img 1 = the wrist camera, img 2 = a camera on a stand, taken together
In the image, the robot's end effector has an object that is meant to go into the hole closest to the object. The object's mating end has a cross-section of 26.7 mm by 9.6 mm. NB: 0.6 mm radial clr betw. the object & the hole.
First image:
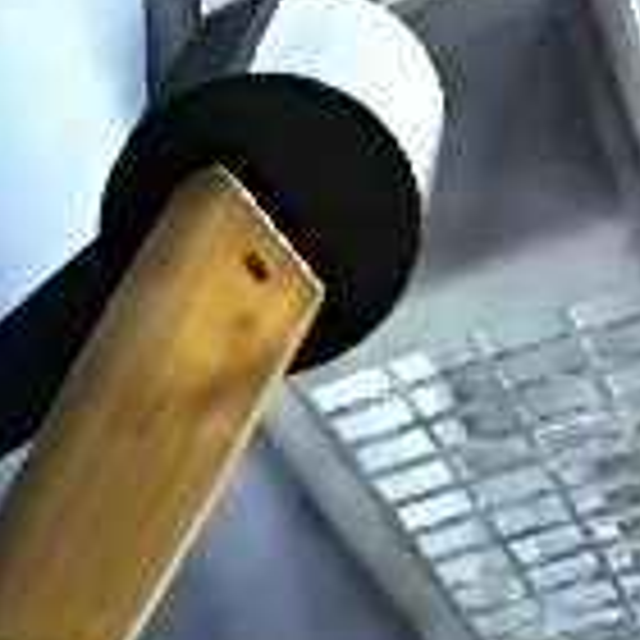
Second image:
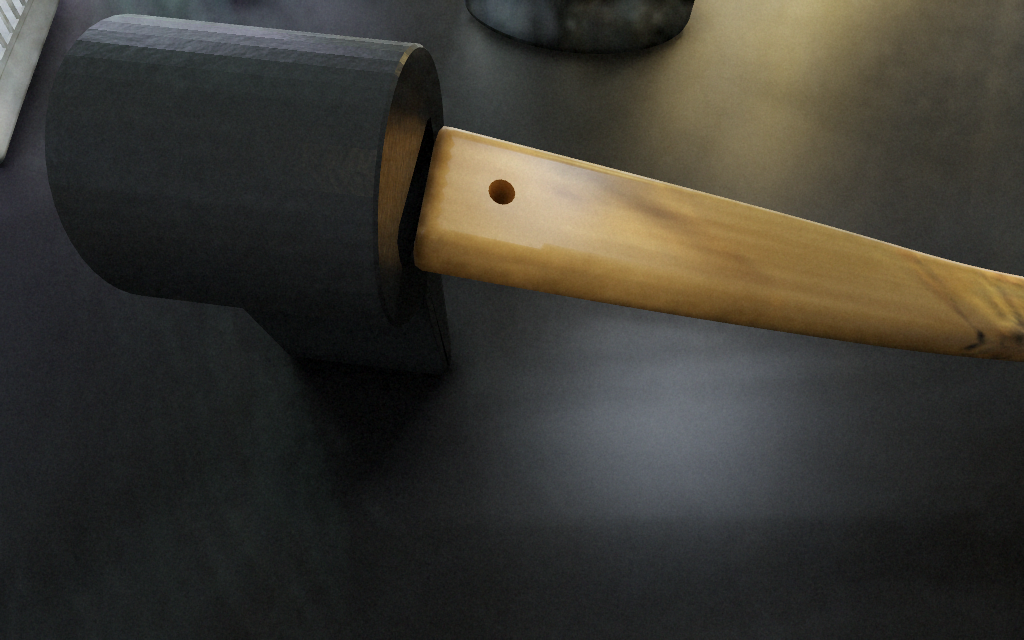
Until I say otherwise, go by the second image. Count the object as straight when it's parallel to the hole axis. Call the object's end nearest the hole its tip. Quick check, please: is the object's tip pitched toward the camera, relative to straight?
Yes
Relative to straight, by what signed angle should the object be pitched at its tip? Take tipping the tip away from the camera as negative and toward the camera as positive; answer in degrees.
-9°
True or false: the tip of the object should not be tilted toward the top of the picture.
True
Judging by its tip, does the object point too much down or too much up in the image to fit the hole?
up
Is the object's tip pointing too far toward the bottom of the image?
No
